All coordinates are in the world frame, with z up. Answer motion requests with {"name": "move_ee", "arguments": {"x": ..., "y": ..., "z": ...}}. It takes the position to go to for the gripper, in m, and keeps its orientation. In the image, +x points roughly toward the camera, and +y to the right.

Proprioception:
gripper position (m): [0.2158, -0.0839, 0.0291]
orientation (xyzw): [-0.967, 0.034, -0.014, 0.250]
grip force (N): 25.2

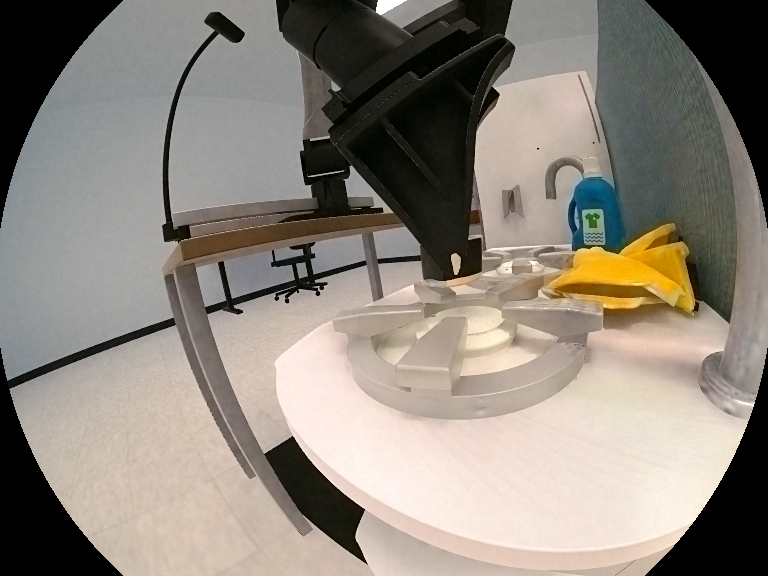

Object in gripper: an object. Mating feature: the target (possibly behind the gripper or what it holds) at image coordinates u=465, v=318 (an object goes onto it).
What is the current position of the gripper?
[0.2158, -0.0839, 0.0291]
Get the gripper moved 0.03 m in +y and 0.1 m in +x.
{"name": "move_ee", "arguments": {"x": 0.3158, "y": -0.0539, "z": 0.0291}}
